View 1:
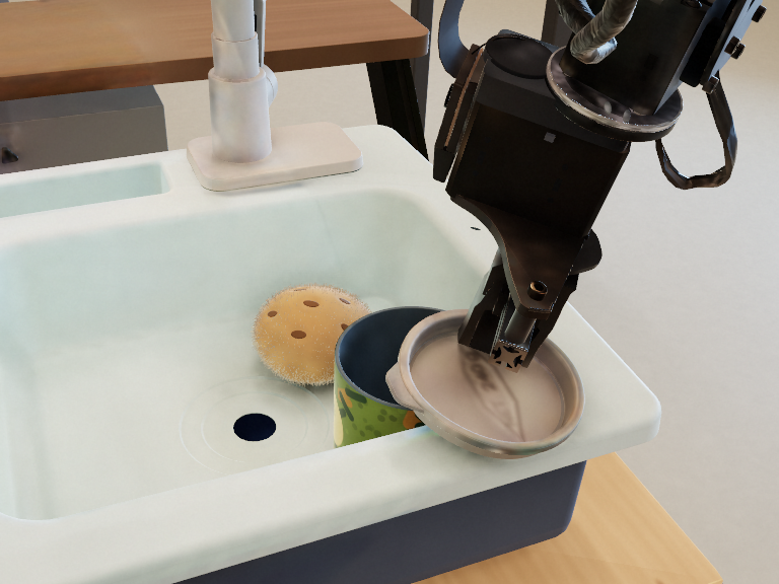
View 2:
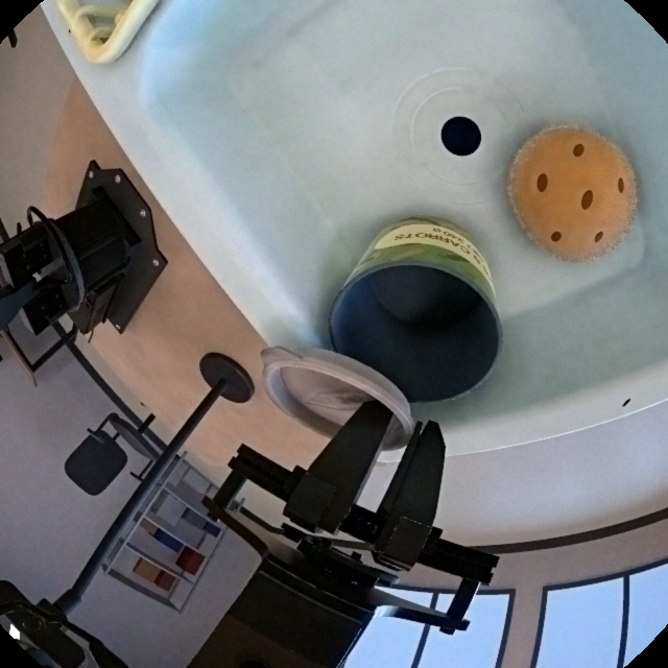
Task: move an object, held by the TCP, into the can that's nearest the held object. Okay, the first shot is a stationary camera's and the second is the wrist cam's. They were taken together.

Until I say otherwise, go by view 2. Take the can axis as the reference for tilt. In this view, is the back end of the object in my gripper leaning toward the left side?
Yes
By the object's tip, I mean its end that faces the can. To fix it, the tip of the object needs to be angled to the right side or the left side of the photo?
It needs to be angled to the left side.
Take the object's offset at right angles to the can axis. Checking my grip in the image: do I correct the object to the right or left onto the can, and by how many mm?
Right, 19.4 mm
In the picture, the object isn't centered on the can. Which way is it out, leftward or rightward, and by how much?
Leftward, 19.4 mm
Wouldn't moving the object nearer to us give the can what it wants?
Yes
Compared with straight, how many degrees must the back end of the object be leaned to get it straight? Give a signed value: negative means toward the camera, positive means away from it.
-12°
